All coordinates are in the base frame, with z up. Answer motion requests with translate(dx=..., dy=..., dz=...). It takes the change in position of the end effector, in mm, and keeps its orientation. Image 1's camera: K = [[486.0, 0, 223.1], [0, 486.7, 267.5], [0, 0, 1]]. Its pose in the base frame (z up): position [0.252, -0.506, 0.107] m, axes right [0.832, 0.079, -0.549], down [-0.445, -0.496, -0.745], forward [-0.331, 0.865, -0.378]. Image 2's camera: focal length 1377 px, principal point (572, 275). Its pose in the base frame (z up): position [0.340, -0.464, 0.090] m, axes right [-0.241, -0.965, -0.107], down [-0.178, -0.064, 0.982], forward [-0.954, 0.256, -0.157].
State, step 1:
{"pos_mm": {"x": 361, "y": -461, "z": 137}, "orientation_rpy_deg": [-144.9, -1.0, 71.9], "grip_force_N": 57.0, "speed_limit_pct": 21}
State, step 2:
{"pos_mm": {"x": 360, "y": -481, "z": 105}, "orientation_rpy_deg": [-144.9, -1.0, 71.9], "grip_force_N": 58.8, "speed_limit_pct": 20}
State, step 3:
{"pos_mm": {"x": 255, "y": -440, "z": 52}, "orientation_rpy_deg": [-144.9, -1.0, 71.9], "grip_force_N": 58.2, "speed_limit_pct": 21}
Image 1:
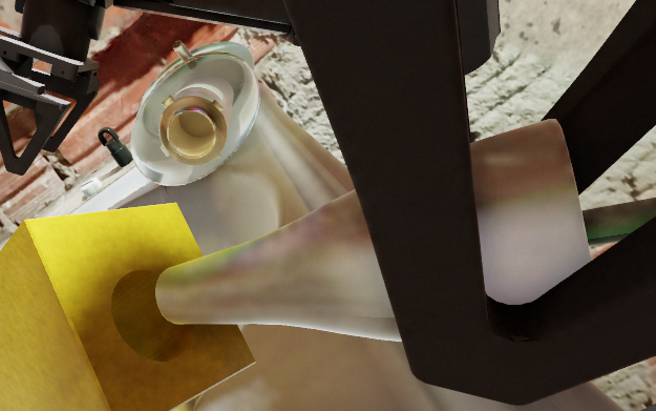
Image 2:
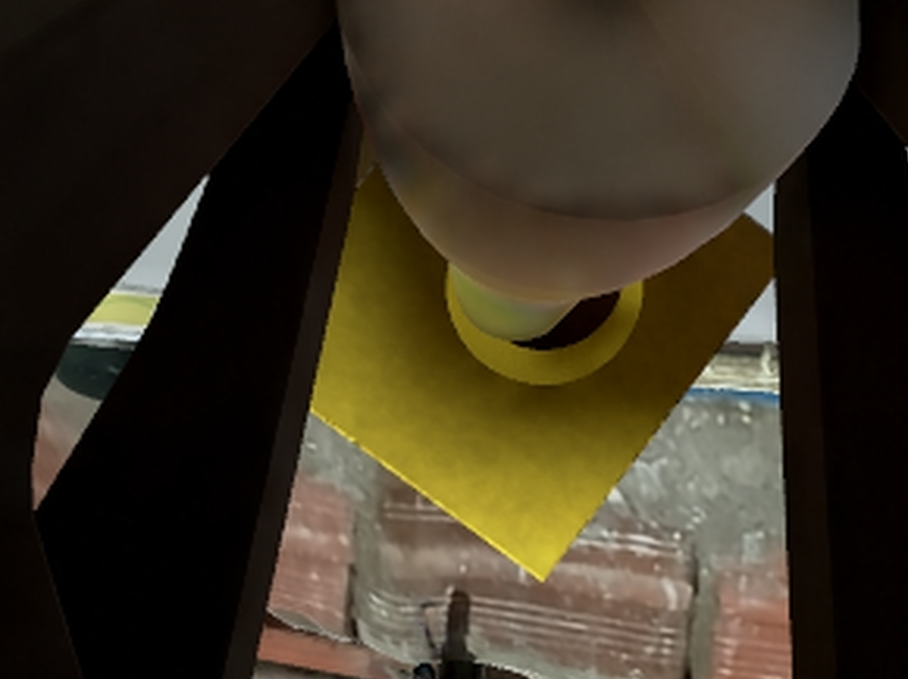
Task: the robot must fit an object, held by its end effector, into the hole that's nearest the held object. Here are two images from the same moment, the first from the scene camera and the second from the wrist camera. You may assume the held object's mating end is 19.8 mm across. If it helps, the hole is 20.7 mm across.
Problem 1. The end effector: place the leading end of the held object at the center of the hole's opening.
translate(dx=-5, dy=-2, dz=-1)
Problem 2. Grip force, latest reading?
58.2 N
